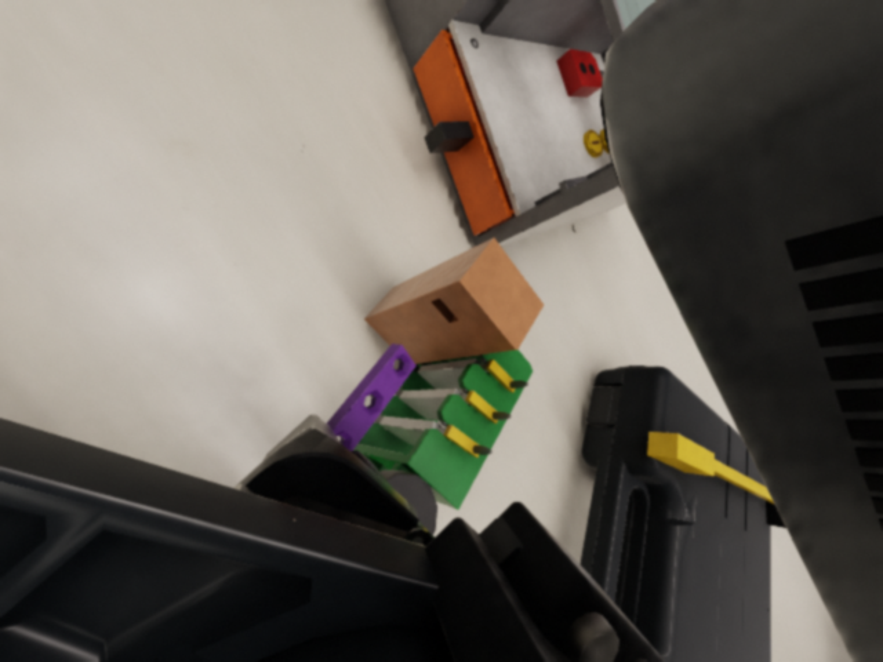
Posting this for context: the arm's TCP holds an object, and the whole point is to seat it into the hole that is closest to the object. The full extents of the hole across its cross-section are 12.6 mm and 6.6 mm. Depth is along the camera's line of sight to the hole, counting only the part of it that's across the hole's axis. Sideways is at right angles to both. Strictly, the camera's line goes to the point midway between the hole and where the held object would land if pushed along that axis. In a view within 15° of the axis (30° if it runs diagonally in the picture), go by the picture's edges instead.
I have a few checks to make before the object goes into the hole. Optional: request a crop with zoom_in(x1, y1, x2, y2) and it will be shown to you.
zoom_in(280, 250, 460, 430)
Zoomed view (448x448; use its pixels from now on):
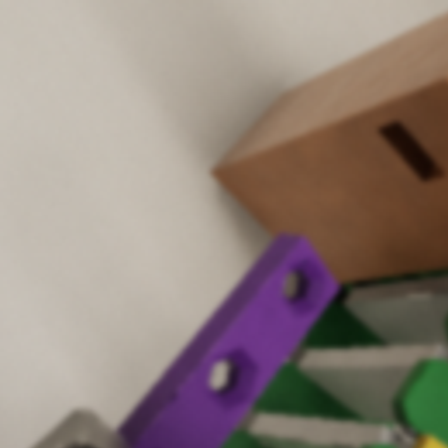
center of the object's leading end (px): x=310, y=259
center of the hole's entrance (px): x=411, y=152
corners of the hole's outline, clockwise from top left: x=376, y=128, x=399, y=120, x=446, y=175, x=423, y=182
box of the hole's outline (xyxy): [376, 120, 446, 182]
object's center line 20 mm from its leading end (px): x=234, y=356
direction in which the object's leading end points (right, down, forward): [0.51, -0.69, 0.51]
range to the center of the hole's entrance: 16.2 cm
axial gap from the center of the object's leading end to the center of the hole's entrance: 25.0 mm
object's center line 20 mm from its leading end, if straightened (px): x=233, y=357
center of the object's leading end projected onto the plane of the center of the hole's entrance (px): x=394, y=154
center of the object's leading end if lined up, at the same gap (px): x=327, y=259
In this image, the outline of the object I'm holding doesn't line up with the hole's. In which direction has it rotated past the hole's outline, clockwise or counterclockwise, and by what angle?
Clockwise, 17°.
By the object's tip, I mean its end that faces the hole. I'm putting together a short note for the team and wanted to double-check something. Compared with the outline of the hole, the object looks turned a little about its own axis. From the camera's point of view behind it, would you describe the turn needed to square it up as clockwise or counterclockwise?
Counterclockwise
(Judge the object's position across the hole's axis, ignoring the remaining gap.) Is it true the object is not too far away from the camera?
No
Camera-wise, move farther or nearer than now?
Nearer
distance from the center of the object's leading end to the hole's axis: 4.5 mm
